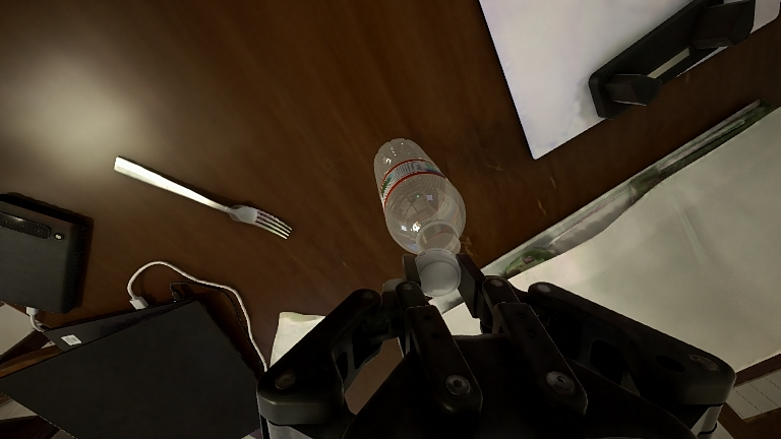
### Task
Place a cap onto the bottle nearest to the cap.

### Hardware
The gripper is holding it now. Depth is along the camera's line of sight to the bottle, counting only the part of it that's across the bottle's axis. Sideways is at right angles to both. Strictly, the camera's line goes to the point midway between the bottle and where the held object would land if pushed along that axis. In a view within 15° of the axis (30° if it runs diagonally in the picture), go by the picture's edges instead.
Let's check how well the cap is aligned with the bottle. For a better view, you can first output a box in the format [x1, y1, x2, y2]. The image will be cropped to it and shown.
[380, 200, 490, 310]
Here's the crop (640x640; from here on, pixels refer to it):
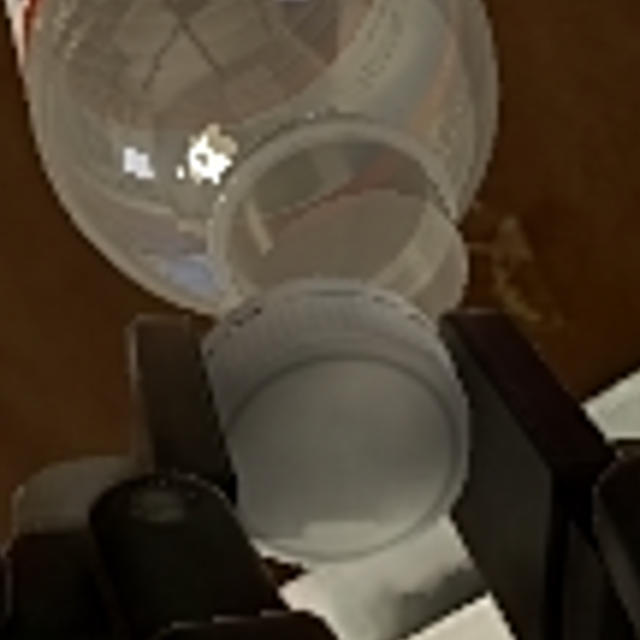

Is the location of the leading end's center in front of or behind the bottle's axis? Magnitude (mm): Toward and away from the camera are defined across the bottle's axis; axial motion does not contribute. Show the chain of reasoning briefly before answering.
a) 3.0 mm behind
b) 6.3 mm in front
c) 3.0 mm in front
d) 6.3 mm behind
Leading end at (317, 396), bottle at (360, 286)
Gap along the axis ≈ 10.4 mm
Pushed straight on, it lands at (292, 338)
Its miss has a component of 21.0 px away from the viewer
Scale that way ≈ 7.09 px/mm
Offset = 21.0 / 7.09 = 3.0 mm
So: a

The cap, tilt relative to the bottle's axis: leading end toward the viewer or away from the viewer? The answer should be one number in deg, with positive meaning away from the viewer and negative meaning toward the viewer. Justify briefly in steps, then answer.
If it were straight, the cap would be seen about 42° from end-on
It's seen about 33° from end-on
Its tail end leans 42 - 33 = 9° toward the viewer, so its leading end points away from the viewer
So: 9
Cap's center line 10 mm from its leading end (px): (335, 449)
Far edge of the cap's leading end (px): (365, 500)
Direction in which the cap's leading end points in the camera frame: [-0.03, -0.36, 0.93]
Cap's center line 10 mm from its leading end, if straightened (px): (343, 459)
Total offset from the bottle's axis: 9.6 mm
